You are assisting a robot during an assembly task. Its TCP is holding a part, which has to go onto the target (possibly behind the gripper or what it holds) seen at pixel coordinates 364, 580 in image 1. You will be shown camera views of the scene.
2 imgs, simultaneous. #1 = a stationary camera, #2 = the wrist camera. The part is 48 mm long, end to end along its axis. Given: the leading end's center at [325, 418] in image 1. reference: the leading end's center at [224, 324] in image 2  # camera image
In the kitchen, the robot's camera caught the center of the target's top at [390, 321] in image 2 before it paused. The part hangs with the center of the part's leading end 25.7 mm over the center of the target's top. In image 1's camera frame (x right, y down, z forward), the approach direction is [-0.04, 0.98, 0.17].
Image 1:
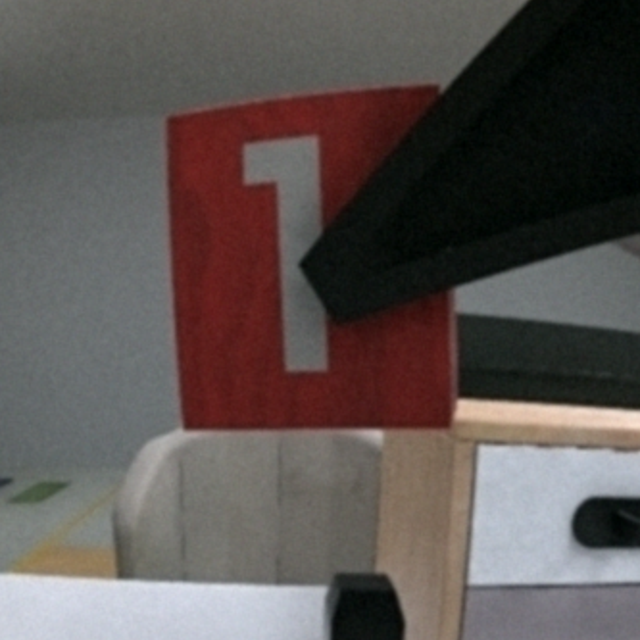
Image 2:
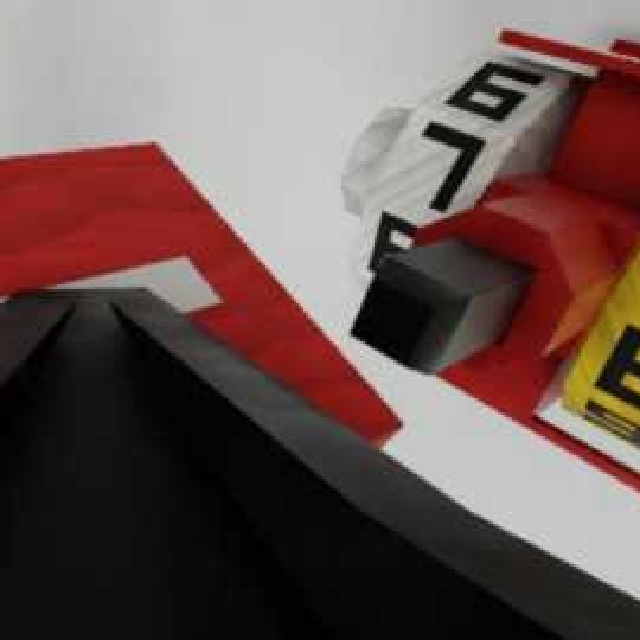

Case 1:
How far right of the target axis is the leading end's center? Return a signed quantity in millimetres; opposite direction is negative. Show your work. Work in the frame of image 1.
Leading end at [325, 418], target at [364, 580]
Gap along the axis ≈ 25.7 mm
Pushed straight on, it lands at [319, 577]
Its miss has a component of 45.0 px left
Scale that way ≈ 6.18 px/mm
Offset = 45.0 / 6.18 = 7.3 mm
Final answer: -7.3
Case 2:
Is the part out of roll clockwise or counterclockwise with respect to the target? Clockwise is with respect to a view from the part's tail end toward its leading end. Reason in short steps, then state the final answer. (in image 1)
Across its leading end, its midline runs from [206, 420] to [454, 418]
Matched to the target, that would run from [198, 425] to [453, 413]
So it's rolled about 13° clockwise
Final answer: Clockwise
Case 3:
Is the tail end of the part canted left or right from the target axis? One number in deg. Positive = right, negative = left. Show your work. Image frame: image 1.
Leading end at [325, 418]
30 mm back along its center line: [316, 224]
If it were straight, that would be at [333, 227]
The difference has a component of 16.5 px left
At about 6.55 px/mm, that's 16.5 / 6.55 = 2.5 mm
Its tail end leans asin(2.5 / 30) = 5° that way, so its leading end points right
Final answer: -5
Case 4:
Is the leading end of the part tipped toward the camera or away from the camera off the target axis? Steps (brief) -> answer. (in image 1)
If it were straight, the part would be seen about 86° from end-on
It's seen about 80° from end-on
Its tail end leans 86 - 80 = 6° toward the camera, so its leading end points away from the camera
Final answer: Away
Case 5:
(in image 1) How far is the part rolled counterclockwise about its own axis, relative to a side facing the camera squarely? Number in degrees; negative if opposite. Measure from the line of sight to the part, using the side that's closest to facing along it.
-14
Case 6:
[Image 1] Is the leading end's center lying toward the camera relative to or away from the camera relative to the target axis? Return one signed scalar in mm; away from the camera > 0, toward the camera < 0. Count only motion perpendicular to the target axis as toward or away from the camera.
0.4
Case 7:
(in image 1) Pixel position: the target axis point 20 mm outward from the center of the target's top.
[370, 457]
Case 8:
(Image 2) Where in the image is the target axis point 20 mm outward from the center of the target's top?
[303, 356]
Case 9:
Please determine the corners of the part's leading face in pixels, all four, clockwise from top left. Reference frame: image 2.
[156, 140], [407, 424], [299, 524], [103, 257]
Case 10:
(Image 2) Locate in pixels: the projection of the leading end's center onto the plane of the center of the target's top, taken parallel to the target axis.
[345, 286]
